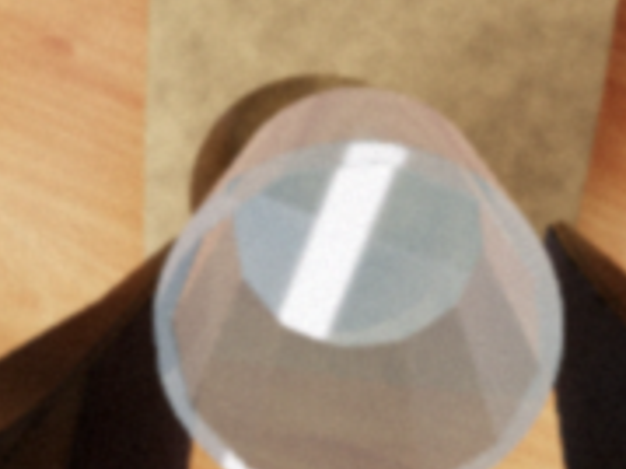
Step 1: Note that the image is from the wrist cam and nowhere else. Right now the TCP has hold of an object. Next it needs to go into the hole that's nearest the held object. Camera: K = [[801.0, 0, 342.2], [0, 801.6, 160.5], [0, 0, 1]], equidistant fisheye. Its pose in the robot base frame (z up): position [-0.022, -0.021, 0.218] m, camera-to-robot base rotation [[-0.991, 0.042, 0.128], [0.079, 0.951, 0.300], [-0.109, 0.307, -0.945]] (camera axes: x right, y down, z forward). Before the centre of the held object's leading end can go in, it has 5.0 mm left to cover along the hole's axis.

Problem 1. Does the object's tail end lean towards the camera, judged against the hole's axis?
Yes

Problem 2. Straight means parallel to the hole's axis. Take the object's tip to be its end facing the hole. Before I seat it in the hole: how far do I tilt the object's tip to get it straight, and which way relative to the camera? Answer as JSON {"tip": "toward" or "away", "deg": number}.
{"tip": "toward", "deg": 7.7}

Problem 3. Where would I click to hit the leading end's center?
[358, 222]

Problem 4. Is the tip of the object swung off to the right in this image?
No.

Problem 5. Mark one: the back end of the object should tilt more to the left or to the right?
left

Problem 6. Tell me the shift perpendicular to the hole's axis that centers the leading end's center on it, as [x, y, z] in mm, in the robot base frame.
[8.4, -1.0, 0.0]

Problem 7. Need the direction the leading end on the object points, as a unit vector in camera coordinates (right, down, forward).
[0.02, -0.20, 0.98]

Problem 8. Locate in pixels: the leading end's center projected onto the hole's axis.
[320, 219]

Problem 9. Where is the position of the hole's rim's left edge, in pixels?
[192, 170]

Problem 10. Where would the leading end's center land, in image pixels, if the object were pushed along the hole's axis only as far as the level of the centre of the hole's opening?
[360, 213]

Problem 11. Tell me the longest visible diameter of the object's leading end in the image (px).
268

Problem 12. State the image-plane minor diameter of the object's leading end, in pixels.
256

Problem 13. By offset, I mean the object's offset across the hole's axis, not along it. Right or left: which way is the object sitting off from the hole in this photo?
right

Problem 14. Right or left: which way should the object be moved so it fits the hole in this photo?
left

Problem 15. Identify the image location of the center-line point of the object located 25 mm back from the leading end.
[358, 257]

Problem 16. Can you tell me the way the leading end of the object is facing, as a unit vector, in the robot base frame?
[0.10, 0.11, -0.99]

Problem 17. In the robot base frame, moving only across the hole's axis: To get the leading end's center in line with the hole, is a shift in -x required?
No
